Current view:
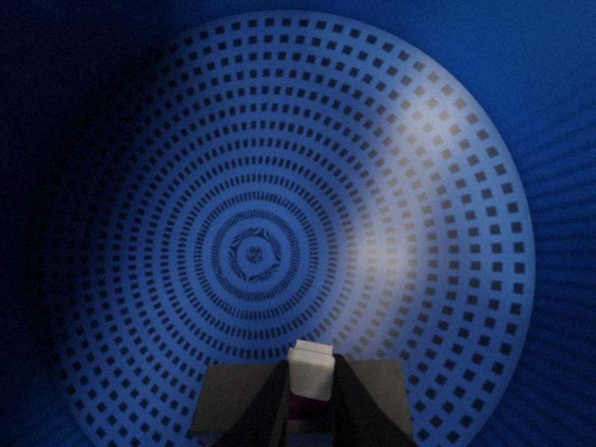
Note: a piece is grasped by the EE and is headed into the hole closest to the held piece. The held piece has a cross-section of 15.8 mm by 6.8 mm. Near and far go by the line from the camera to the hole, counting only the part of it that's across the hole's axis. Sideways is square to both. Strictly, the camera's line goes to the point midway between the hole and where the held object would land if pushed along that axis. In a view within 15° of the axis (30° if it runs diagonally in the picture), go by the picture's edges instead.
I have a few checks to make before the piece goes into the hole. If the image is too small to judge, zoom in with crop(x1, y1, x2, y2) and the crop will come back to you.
crop(230, 297, 380, 447)
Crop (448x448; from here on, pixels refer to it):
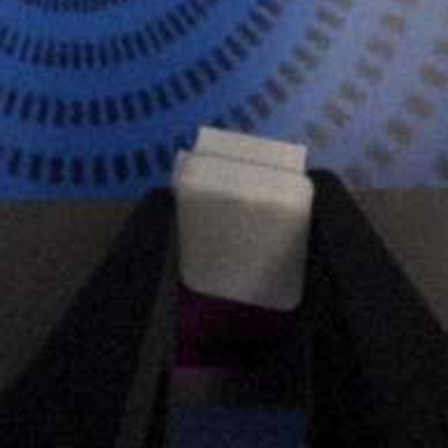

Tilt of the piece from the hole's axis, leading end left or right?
left

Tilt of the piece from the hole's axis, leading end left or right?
left

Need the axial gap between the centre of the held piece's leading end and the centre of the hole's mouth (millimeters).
8.7 mm

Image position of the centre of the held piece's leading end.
(243, 274)

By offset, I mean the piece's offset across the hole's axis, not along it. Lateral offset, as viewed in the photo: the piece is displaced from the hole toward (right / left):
Right

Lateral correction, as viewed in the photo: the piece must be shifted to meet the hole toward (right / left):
Left

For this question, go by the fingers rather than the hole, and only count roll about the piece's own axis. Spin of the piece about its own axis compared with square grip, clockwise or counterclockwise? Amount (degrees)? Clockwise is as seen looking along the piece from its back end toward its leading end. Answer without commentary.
clockwise, 10°

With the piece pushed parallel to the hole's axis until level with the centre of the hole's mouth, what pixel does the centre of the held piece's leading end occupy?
(256, 304)

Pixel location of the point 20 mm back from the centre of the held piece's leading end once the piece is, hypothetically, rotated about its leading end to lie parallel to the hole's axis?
(208, 189)

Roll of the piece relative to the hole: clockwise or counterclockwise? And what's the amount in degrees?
clockwise, 8°

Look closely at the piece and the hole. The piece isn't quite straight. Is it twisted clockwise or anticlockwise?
clockwise

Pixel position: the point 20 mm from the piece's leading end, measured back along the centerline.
(246, 182)

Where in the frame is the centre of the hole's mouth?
(209, 329)

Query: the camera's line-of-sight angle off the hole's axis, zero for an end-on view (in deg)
23°
